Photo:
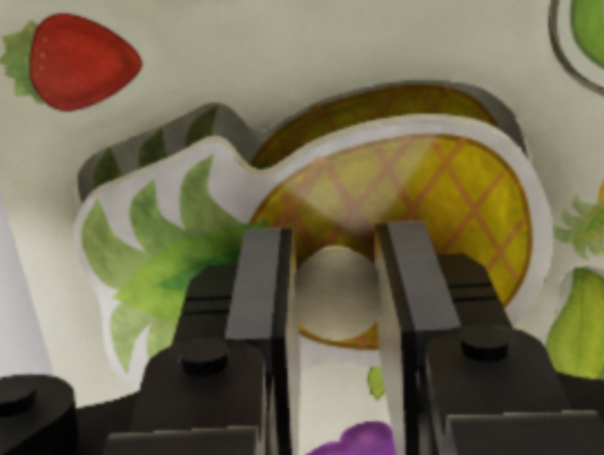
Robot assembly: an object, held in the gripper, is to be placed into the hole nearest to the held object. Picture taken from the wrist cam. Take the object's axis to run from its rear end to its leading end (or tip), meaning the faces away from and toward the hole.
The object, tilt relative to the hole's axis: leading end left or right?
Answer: right

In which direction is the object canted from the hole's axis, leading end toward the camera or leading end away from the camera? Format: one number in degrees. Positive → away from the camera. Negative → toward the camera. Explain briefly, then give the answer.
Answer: Leading end at (317, 245)
10 mm back along its center line: (318, 273)
If it were straight, that would be at (324, 286)
The difference has a component of 12.8 px toward the camera
At about 6.1 px/mm, that's 12.8 / 6.1 = 2.1 mm
Its rear end leans asin(2.1 / 10) = 12° that way, so its leading end points away from the camera
=> 12

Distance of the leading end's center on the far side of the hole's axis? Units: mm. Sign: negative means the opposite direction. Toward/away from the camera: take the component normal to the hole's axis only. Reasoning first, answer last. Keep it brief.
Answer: Leading end at (317, 245), hole at (311, 209)
Gap along the axis ≈ 9.7 mm
Pushed straight in, it lands at (312, 210)
Its miss has a component of 1.0 px away from the camera
Scale that way ≈ 5.59 px/mm
Offset = 1.0 / 5.59 = 0.2 mm
=> 0.2
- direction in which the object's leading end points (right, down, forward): [-0.01, -0.17, 0.99]
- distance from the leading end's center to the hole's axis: 0.2 mm
